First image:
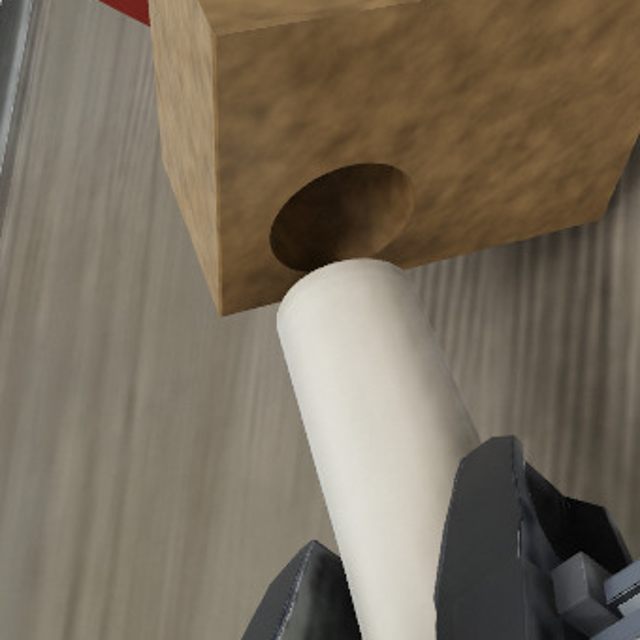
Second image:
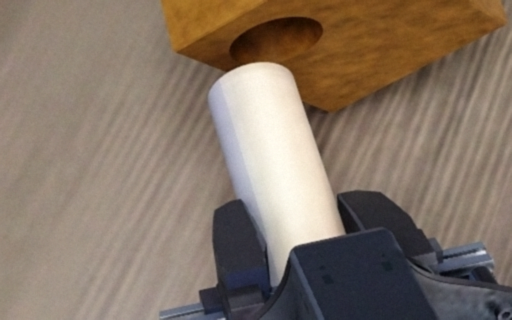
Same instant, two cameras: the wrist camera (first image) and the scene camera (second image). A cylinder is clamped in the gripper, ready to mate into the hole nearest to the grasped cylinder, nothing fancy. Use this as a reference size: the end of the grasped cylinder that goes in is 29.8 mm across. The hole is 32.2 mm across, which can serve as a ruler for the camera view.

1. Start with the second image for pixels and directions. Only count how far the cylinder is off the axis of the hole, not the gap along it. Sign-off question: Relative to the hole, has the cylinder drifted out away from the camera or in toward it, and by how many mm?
Out away from the camera, 3 mm

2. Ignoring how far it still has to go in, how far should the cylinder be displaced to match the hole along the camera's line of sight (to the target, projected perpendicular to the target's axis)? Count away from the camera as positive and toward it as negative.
-3 mm

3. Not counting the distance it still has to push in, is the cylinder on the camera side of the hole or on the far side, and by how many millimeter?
On the far side, 3 mm.

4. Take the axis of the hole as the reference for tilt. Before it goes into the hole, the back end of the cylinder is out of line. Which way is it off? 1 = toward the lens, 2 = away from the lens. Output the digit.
1

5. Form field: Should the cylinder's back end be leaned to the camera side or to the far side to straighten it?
The back end should be leaned 9° to the far side.

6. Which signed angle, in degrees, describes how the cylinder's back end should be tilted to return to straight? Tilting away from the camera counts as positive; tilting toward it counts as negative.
+9°

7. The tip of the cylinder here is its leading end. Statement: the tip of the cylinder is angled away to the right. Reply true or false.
false

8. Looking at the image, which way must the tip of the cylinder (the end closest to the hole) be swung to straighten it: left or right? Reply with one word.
right

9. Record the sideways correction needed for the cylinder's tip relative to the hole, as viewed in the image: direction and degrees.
Right, 2°

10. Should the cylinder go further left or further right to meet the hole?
right
